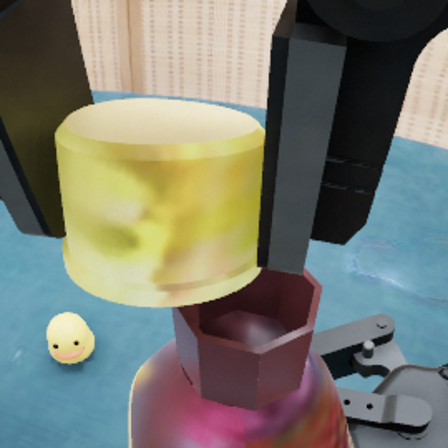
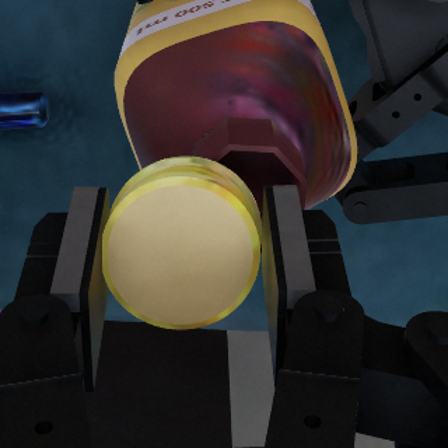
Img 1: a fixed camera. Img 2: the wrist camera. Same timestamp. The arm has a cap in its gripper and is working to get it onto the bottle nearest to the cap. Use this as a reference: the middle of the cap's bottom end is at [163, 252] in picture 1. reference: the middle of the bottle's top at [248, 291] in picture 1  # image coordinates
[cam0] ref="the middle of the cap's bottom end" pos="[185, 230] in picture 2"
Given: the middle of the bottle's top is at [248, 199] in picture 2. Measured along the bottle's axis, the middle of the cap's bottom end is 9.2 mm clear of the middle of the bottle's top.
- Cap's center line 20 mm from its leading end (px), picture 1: [163, 134]

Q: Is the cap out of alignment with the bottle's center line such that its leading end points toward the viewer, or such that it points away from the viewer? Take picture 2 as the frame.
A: Away

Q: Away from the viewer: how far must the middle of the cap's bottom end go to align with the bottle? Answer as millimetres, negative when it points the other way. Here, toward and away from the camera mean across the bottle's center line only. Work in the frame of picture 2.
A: -3

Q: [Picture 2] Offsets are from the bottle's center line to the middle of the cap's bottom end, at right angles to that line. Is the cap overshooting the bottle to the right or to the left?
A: left
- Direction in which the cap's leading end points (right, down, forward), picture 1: [-0.10, 0.80, 0.59]
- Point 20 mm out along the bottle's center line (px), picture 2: [252, 237]
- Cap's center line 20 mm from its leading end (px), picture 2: [183, 252]

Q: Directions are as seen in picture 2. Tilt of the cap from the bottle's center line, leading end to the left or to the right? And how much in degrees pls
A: 0 degrees
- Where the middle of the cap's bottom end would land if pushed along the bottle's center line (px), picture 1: [168, 291]
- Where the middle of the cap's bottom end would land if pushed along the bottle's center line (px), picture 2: [185, 213]
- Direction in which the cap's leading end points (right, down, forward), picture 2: [-0.05, -0.02, 1.00]
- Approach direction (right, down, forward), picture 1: [-0.07, 0.66, 0.75]
